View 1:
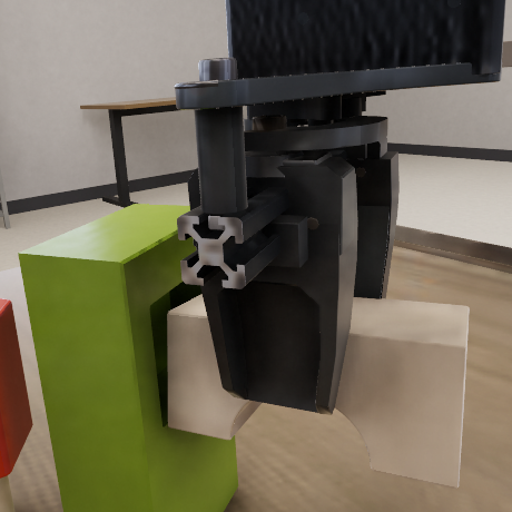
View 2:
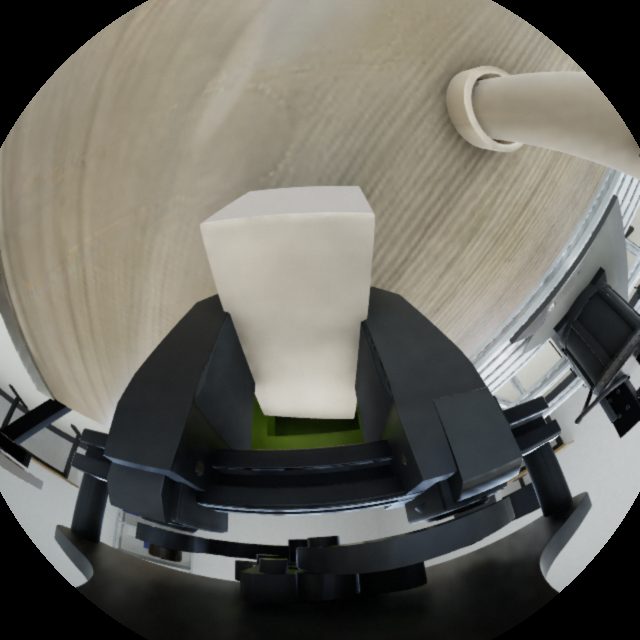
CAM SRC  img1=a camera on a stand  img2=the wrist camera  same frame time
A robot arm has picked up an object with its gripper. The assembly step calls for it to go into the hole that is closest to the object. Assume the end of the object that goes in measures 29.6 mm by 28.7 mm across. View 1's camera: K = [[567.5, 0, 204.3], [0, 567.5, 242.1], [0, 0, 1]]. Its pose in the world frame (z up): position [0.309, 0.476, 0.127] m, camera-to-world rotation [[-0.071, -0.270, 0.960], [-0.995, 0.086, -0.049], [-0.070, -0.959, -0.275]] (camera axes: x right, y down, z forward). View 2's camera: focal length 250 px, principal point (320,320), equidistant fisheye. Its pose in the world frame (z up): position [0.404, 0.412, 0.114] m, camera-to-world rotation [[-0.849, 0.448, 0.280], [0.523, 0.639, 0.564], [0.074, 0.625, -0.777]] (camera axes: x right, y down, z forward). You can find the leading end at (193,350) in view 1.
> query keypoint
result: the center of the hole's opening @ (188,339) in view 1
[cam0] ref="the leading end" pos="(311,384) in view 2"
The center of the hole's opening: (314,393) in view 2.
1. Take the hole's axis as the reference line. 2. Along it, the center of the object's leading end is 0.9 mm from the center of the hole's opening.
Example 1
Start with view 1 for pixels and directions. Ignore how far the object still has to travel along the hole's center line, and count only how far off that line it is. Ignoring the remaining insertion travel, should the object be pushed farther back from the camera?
No.
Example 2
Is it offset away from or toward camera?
Away
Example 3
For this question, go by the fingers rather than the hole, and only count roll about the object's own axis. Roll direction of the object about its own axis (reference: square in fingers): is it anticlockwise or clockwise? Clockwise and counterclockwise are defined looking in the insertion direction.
Clockwise
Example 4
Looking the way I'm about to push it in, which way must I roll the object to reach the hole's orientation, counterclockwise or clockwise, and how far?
Counterclockwise, 8°.
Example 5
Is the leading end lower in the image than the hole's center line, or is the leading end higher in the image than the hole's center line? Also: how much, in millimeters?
2.6 mm lower
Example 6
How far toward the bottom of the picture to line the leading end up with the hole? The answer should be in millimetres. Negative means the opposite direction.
-2.6
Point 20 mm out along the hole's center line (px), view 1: (263,350)
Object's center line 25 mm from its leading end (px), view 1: (288,364)
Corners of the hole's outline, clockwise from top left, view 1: (149,305), (211,260), (219,364), (162,428)
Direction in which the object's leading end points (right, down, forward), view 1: [-0.90, -0.05, 0.43]
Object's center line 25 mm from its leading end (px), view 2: (306,333)
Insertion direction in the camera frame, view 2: [0.03, 0.78, 0.63]
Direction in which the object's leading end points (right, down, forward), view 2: [0.04, 0.77, 0.63]
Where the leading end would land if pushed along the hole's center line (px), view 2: (311,386)
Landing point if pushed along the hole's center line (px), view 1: (190,349)
